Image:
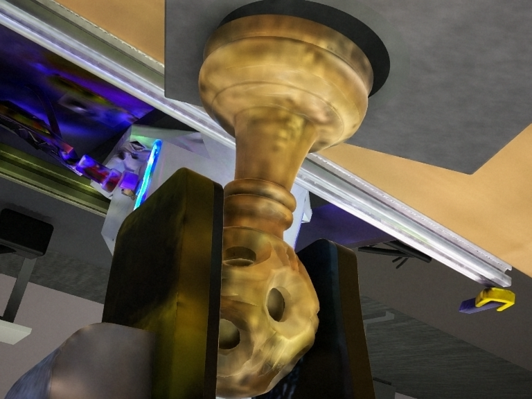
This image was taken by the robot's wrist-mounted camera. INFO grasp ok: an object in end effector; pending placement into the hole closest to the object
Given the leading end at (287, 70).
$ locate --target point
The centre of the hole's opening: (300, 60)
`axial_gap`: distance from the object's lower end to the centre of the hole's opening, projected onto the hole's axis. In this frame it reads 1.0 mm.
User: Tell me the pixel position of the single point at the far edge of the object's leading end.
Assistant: (279, 113)
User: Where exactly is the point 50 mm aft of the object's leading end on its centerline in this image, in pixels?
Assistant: (231, 338)
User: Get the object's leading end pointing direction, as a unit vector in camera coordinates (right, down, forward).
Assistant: [0.19, -0.90, 0.39]
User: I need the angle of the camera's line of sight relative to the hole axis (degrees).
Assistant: 55°
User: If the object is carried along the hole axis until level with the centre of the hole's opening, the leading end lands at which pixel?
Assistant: (288, 65)
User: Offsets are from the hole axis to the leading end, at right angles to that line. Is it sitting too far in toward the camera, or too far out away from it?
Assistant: Too far out away from it
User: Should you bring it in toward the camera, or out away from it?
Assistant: In toward the camera
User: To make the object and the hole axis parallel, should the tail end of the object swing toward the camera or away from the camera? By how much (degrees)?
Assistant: away, 1°
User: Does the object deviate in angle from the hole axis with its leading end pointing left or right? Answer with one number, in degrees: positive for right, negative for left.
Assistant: 0
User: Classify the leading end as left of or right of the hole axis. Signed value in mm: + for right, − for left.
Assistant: -1.9
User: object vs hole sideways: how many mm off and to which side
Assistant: 1.9 mm, left
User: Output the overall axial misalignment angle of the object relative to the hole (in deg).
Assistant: 1°
